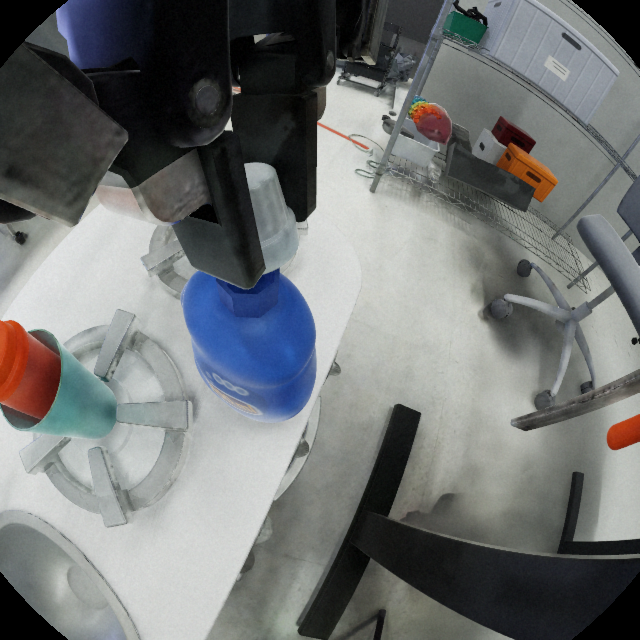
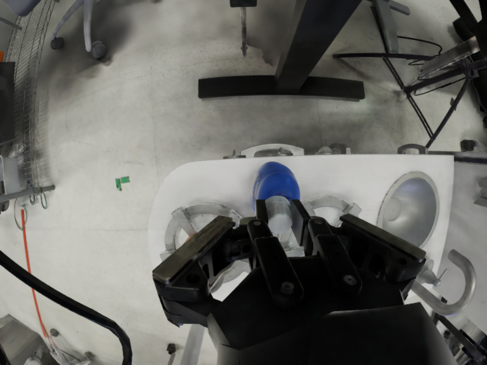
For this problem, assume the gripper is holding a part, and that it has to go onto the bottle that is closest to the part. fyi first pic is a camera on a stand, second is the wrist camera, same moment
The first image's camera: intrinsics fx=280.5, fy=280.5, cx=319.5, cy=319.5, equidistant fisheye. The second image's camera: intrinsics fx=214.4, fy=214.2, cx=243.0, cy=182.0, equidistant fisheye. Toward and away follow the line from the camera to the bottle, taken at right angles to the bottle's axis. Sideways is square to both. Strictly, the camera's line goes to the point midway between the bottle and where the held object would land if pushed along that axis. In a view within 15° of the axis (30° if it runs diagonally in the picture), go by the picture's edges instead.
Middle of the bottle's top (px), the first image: [248, 271]
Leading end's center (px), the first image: [258, 247]
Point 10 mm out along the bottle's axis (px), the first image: [248, 247]
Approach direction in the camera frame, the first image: [-0.18, 0.47, 0.86]
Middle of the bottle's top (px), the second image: [283, 206]
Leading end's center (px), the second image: [276, 208]
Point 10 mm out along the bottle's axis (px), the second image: [285, 209]
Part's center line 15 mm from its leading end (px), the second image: [278, 218]
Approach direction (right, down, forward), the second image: [0.03, -0.13, 0.99]
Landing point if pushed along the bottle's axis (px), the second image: [275, 207]
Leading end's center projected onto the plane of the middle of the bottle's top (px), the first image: [258, 255]

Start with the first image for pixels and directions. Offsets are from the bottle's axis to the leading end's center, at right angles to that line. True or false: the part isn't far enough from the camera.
False

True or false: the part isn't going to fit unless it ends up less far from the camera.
True

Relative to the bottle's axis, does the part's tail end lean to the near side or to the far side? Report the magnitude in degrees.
9° to the far side

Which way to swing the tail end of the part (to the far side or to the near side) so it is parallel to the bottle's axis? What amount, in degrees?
9° to the near side

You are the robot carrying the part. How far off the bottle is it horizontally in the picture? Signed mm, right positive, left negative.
+2.9 mm

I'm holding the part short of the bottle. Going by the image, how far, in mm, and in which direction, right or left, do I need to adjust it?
2.9 mm, left

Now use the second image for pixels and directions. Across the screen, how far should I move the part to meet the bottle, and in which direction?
6.0 mm to the right

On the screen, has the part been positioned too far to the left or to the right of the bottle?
It has been positioned too far to the left.
